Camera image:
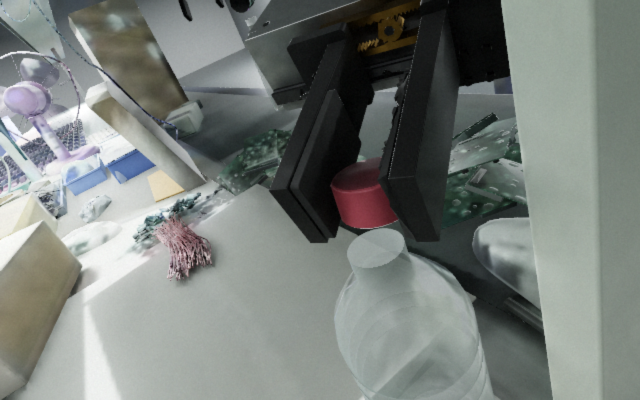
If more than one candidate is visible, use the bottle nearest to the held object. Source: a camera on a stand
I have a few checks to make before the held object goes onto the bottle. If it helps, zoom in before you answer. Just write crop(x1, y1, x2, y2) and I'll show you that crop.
crop(300, 130, 480, 310)
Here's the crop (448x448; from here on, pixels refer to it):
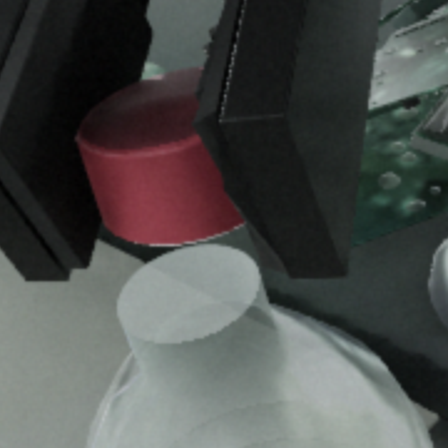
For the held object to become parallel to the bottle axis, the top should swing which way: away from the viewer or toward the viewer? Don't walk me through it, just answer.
toward
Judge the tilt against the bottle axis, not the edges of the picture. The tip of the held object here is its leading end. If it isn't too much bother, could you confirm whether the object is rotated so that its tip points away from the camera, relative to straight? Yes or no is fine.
No
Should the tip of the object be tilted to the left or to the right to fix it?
The tip should be tilted to the right.
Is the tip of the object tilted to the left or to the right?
The tip is tilted to the left.
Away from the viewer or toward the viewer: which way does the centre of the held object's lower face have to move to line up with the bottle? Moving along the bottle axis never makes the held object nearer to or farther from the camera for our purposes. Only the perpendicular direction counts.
away
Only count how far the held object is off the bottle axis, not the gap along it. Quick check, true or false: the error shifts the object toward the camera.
True
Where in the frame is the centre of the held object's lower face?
(193, 197)
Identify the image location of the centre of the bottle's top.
(186, 290)
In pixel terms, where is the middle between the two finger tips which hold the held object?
(134, 207)
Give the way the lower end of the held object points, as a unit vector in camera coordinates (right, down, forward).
[0.31, 0.86, 0.41]
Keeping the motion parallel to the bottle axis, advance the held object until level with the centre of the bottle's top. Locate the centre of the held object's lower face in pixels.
(227, 298)
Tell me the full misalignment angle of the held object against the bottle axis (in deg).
5
